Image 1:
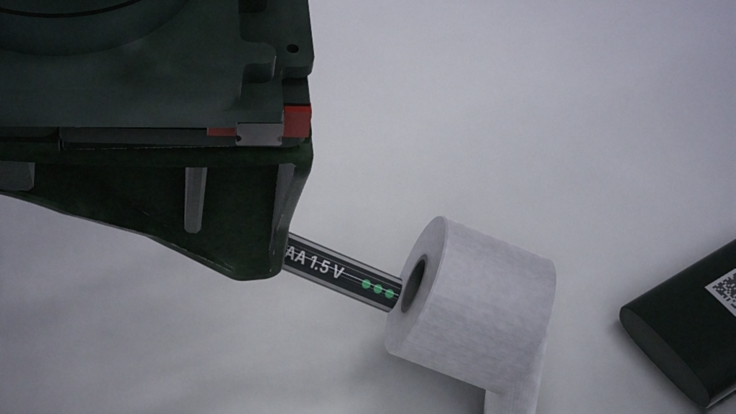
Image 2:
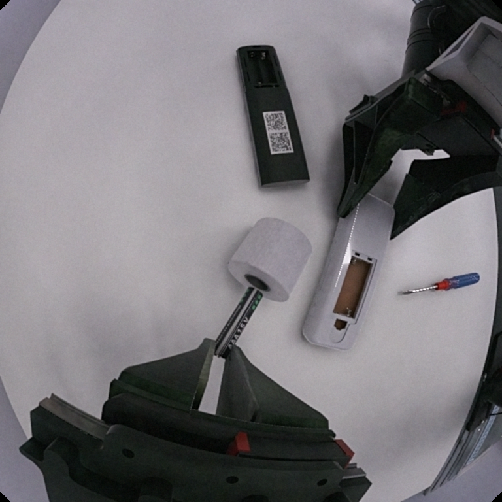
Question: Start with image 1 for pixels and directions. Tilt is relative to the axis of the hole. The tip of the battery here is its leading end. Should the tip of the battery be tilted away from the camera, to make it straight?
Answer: No
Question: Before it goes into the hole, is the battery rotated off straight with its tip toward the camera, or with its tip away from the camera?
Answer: It's rotated with its tip away from the camera.
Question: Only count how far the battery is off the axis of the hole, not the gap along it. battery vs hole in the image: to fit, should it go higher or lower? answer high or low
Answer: high
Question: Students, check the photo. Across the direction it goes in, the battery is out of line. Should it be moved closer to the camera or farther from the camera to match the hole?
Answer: Closer
